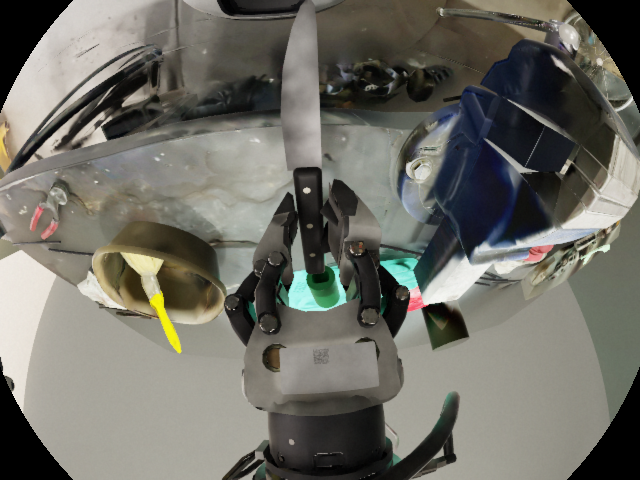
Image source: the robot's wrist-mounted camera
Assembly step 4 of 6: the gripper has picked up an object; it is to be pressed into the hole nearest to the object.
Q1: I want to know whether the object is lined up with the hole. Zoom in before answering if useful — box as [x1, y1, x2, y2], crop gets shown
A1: [260, 210, 370, 320]
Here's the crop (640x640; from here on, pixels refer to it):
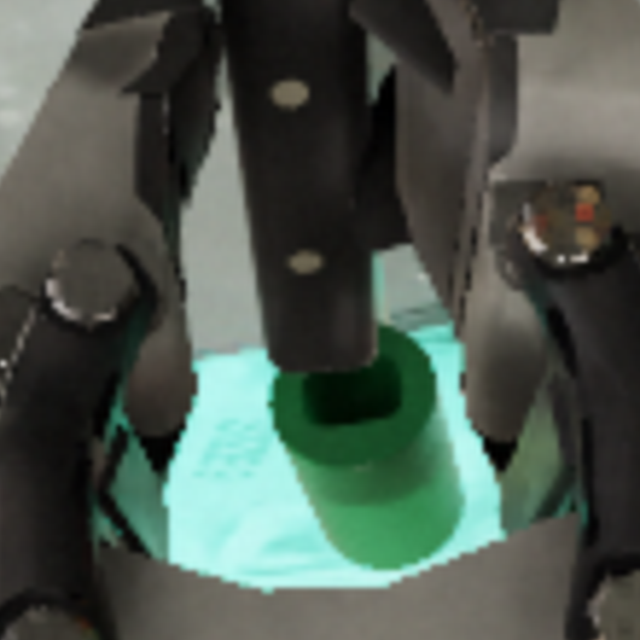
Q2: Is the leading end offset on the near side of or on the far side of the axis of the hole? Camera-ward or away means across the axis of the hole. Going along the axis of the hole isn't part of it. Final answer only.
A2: Near side
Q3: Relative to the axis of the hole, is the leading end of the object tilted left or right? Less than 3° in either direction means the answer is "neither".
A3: Left
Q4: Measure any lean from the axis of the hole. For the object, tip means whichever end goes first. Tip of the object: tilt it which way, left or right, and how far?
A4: 9° to the right
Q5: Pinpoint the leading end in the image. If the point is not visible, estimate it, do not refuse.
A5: (321, 349)
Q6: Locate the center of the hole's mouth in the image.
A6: (351, 391)
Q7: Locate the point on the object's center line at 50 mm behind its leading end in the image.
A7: (303, 126)
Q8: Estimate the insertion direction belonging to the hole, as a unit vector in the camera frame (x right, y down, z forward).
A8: [0.17, 0.62, 0.77]
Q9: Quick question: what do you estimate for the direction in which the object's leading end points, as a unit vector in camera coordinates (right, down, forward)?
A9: [0.03, 0.66, 0.75]
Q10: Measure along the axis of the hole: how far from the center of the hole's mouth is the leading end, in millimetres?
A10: 28.2 mm
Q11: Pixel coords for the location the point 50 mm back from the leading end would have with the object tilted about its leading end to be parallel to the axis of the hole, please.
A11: (245, 142)
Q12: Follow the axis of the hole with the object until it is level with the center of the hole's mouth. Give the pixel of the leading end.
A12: (353, 434)
